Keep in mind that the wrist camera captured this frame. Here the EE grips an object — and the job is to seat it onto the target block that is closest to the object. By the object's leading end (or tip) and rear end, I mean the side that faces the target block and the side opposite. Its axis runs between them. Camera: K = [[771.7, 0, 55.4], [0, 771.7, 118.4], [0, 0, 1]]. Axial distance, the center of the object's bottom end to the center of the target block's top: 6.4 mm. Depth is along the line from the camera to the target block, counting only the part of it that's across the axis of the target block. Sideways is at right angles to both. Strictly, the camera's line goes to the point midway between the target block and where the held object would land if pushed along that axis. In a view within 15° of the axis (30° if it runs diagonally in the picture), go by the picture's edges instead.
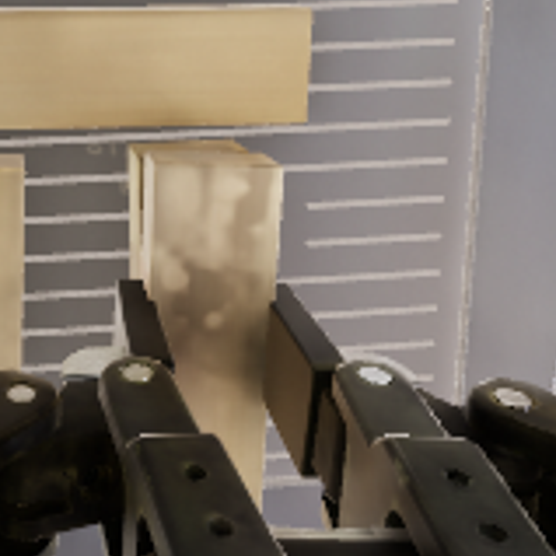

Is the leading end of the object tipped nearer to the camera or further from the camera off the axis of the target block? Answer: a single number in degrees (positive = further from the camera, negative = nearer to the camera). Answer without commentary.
4

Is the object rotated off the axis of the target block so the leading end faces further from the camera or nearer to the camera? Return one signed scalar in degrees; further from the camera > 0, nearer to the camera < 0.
4

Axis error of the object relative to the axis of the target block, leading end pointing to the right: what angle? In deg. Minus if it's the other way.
1

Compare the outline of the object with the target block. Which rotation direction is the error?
Clockwise

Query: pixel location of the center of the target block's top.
(195, 315)

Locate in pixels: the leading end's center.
(195, 320)

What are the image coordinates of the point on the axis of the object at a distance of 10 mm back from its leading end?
(205, 339)

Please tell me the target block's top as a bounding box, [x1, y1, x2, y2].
[136, 150, 253, 469]

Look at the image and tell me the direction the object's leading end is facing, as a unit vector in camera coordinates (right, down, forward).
[-0.02, -0.13, 0.99]

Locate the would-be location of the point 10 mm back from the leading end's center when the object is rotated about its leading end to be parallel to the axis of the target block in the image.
(207, 341)

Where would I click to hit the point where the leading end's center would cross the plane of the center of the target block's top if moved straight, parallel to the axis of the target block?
(188, 308)

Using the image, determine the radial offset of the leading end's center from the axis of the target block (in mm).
3 mm
